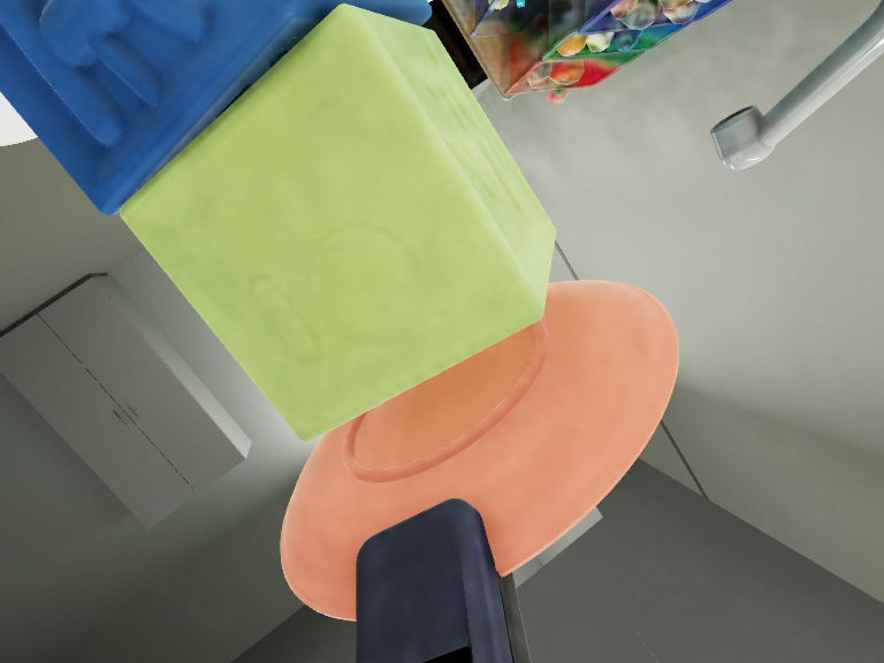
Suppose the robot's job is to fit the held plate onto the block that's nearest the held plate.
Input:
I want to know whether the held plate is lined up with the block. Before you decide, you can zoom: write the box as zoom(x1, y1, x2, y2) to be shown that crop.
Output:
zoom(150, 60, 670, 580)
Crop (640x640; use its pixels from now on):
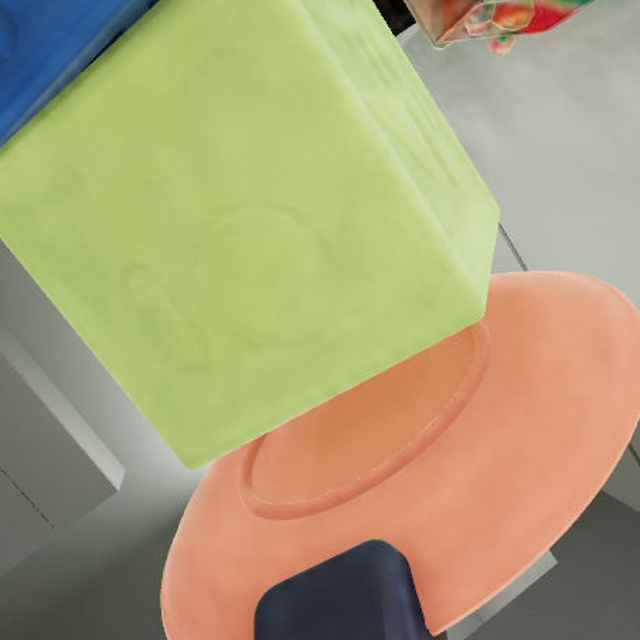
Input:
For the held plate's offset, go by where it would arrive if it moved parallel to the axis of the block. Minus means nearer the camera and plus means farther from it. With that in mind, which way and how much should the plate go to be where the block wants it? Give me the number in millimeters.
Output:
-2.2 mm
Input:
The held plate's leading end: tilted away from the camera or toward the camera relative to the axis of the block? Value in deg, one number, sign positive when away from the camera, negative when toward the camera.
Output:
-7
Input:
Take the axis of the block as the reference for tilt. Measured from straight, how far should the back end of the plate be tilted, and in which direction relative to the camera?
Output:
7°, toward the camera
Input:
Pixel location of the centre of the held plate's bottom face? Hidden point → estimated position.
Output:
(354, 399)
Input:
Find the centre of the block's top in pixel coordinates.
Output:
(362, 331)
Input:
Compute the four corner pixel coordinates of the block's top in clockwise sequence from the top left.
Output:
(290, 338), (503, 213), (491, 319), (186, 478)
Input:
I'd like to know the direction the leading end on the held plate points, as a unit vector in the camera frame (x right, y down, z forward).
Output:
[-0.54, -0.77, -0.34]
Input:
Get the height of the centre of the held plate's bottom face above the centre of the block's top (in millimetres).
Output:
9.9
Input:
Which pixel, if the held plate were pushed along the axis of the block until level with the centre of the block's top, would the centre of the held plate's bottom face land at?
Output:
(323, 355)
